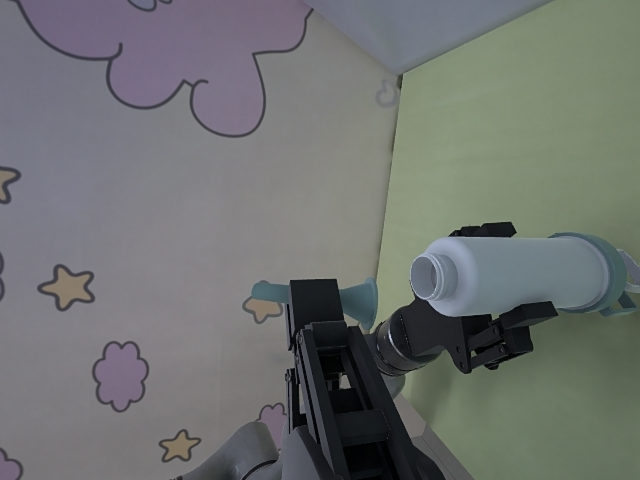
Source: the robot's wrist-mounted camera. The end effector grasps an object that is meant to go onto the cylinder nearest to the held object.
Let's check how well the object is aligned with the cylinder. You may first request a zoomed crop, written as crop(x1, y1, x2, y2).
crop(120, 70, 500, 450)
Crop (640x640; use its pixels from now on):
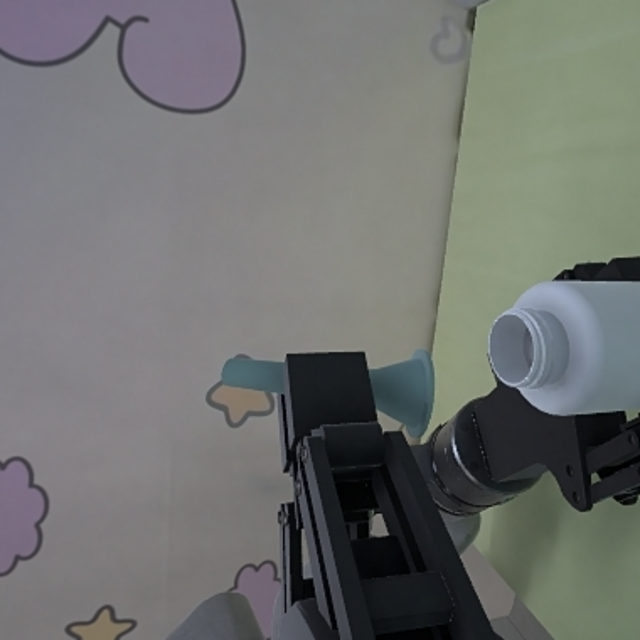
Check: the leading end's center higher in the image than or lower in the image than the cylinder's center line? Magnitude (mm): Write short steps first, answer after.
Leading end at (419, 393), cylinder at (509, 348)
Gap along the axis ≈ 41.7 mm
Pushed straight on, it lands at (555, 386)
Its miss has a component of 39.7 px toward the bottom of the picture
Scale that way ≈ 3.49 px/mm
Offset = 39.7 / 3.49 = 11.4 mm
Final answer: lower, 11.4 mm
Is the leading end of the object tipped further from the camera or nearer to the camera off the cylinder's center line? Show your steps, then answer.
If it were straight, the object would be seen about 62° from end-on
It's seen about 72° from end-on
Its tail end leans 72 - 62 = 10° further from the camera, so its leading end points nearer to the camera
Final answer: nearer
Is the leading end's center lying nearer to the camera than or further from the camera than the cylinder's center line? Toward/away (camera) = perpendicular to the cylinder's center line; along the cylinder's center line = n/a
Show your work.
Leading end at (419, 393), cylinder at (509, 348)
Gap along the axis ≈ 41.7 mm
Pushed straight on, it lands at (555, 386)
Its miss has a component of 42.3 px nearer to the camera
Scale that way ≈ 2.33 px/mm
Offset = 42.3 / 2.33 = 18.2 mm
Final answer: nearer
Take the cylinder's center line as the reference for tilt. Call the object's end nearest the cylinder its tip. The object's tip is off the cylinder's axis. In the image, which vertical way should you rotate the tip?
Up
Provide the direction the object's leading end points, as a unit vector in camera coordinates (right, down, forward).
[0.98, 0.13, 0.13]
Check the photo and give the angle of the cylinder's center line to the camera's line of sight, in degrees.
52°
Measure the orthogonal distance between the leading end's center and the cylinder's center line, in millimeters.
21.4 mm
